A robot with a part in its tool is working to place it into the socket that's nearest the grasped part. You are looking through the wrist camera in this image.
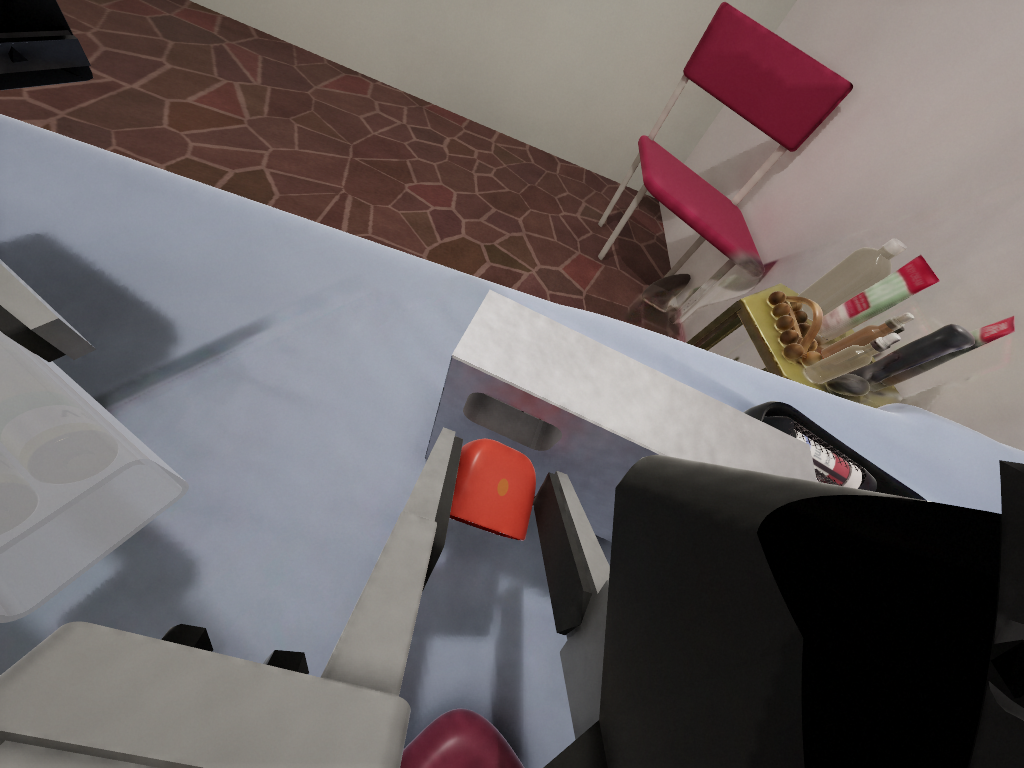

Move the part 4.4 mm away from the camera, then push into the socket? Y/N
No. That move goes the wrong way. Tilt the part's rear end 4° left and 9° towards the camera, pivoting on its leading end. Turn it 18° counterclockwise, as seen from its rear end. Shift the part 4.4 mm towards the camera. Then push it straight in.
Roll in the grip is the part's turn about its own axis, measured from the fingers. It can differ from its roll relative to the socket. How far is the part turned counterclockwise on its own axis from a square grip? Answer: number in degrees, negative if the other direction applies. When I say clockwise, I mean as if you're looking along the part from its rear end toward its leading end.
-14
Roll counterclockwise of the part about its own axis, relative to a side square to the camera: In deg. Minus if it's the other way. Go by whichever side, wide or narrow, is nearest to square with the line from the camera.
-27
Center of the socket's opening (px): (510, 423)
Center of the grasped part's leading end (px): (502, 447)
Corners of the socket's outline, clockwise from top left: (471, 387), (568, 432), (543, 454), (460, 416)
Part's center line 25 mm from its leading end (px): (478, 524)
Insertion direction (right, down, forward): [0.31, -0.76, 0.57]
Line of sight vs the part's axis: 74°
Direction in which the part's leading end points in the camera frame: [0.27, -0.85, 0.44]
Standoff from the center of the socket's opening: 7.2 mm
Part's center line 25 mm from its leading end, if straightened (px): (474, 521)
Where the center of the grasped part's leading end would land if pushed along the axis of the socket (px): (509, 429)
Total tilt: 9°
